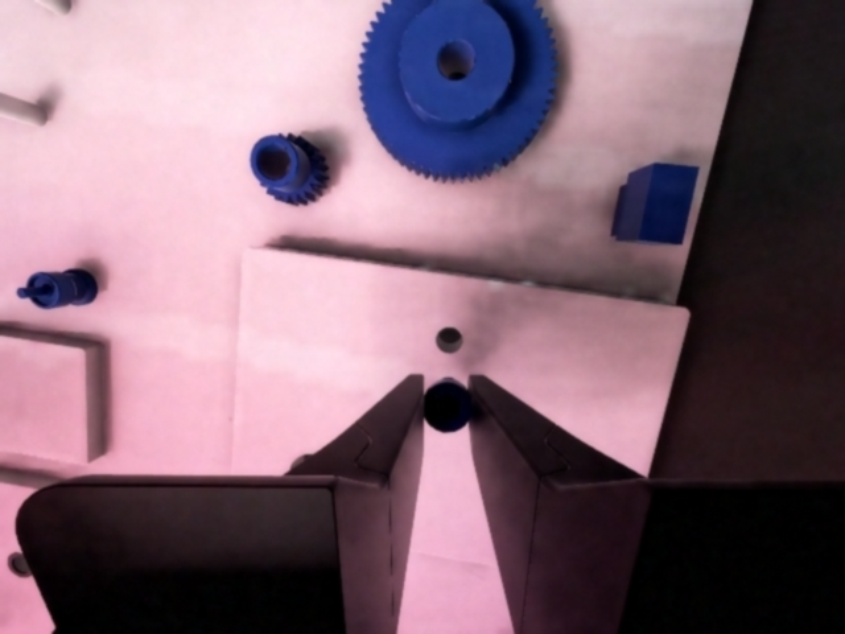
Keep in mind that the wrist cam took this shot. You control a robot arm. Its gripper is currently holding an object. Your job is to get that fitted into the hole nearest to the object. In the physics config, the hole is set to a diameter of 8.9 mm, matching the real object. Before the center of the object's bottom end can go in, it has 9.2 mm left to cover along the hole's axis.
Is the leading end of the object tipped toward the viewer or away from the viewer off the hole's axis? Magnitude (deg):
away, 12°

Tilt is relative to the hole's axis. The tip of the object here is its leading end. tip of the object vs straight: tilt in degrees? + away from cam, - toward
+12°

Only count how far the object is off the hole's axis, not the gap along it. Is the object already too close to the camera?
No

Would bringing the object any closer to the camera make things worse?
No
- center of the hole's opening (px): (449, 340)
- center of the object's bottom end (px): (448, 389)
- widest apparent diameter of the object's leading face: 26 px
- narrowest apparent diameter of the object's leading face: 25 px
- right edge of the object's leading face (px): (461, 390)
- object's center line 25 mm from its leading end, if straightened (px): (446, 423)
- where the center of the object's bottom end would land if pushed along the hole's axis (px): (448, 380)
